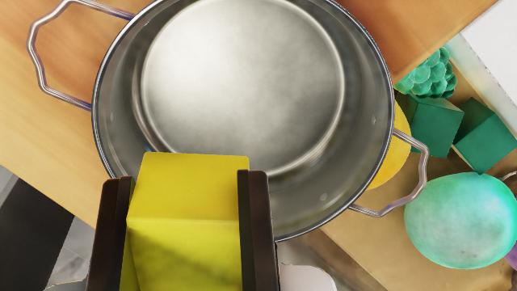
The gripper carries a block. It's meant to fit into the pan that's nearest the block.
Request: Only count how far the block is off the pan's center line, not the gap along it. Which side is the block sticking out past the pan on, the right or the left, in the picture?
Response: left
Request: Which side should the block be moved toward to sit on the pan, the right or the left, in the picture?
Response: right
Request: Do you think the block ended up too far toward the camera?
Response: No
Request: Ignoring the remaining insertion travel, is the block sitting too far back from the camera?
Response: Yes.
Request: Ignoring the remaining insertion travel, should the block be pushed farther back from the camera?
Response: No.
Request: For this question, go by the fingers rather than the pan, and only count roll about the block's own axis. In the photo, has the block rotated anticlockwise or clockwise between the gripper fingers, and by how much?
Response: It has rotated 7° clockwise between the fingers.
